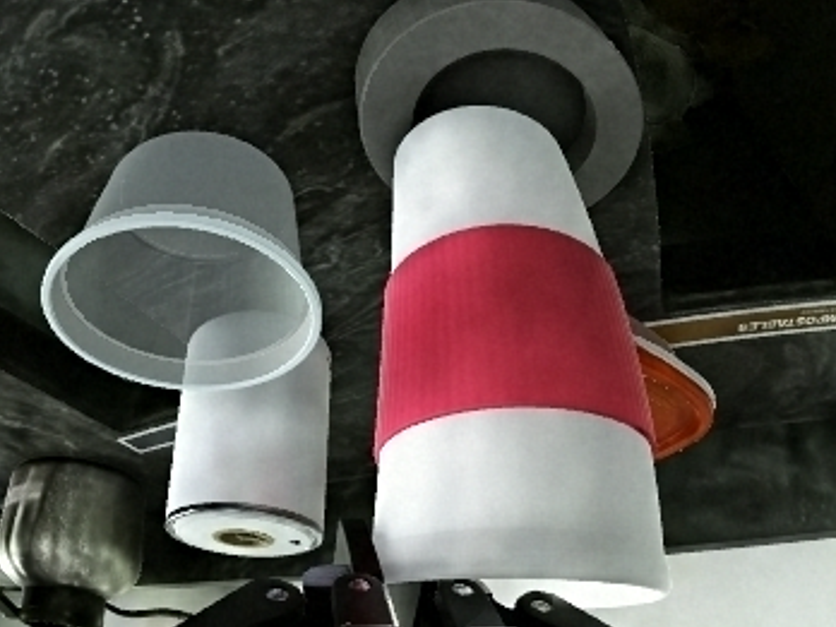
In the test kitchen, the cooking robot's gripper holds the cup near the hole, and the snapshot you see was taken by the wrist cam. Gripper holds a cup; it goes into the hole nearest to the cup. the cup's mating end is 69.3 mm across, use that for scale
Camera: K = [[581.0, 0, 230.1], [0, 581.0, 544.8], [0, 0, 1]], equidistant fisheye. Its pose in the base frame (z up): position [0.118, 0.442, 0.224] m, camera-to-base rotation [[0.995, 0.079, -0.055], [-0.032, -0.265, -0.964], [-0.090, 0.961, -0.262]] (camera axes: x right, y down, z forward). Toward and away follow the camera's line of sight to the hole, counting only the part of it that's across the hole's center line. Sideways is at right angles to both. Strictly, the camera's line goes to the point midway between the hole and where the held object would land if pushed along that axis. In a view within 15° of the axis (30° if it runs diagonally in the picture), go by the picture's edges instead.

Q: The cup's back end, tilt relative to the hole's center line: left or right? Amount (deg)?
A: 3 deg left

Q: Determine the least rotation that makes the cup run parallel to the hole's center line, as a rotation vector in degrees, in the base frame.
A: [-6, 0, 0]

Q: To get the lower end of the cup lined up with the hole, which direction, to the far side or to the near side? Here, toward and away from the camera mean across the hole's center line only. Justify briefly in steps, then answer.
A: Leading end at (479, 170), hole at (506, 129)
Gap along the axis ≈ 3.9 mm
Pushed straight in, it lands at (478, 164)
Its miss has a component of 27.5 px to the far side
Scale that way ≈ 2.04 px/mm
Offset = 27.5 / 2.04 = 13.5 mm
Answer: Near side

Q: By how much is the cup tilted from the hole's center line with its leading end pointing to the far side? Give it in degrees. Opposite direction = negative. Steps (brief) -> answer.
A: Leading end at (479, 170)
50 mm back along its center line: (497, 268)
If it were straight, that would be at (503, 259)
The difference has a component of 8.9 px to the far side
At about 1.98 px/mm, that's 8.9 / 1.98 = 4.5 mm
Its back end leans asin(4.5 / 50) = 5° that way, so its leading end points to the near side
Answer: -5

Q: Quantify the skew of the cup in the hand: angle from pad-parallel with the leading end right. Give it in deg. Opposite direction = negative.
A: 1

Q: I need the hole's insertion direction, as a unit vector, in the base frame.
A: [0.00, 0.00, -1.00]

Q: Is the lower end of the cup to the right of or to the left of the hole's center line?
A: Left

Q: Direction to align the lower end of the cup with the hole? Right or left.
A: Right
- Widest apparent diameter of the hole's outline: 185 px
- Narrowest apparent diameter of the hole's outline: 149 px
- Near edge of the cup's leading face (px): (454, 106)
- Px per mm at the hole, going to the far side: 2.1
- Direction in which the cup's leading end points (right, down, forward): [0.09, -0.98, 0.16]
